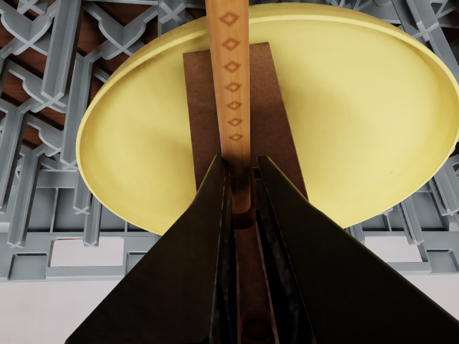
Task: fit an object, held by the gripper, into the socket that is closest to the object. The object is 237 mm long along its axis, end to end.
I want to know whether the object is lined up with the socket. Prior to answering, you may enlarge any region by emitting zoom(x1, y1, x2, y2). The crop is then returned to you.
zoom(200, 160, 300, 260)
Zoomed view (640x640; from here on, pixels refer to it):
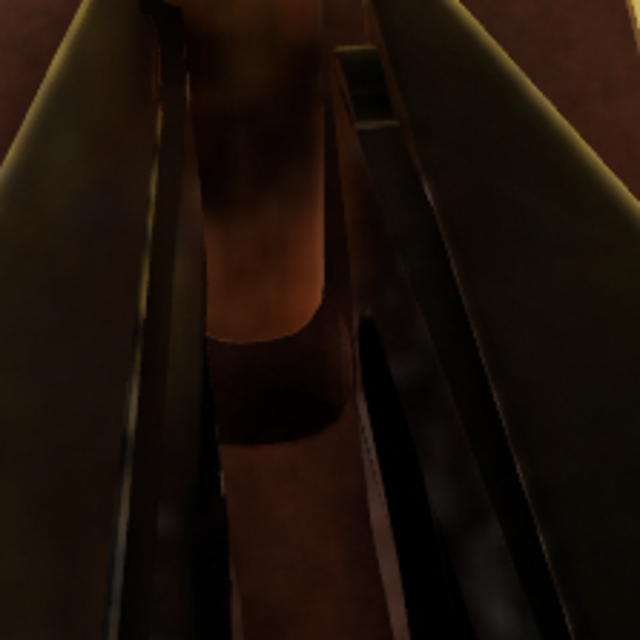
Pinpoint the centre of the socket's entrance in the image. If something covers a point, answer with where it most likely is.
(260, 361)
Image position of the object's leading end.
(250, 288)
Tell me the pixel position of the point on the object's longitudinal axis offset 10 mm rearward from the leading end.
(244, 183)
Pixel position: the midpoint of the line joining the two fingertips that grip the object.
(241, 88)
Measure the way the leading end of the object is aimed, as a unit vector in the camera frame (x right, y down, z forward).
[0.05, 0.54, 0.84]
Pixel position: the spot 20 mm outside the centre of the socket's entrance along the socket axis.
(241, 152)
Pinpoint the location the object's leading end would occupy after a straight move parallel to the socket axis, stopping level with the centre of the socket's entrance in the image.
(253, 318)
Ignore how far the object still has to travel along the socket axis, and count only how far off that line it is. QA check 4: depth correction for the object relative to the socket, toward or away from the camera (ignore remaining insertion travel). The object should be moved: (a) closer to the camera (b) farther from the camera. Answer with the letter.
a
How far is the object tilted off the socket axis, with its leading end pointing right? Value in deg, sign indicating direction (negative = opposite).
-1
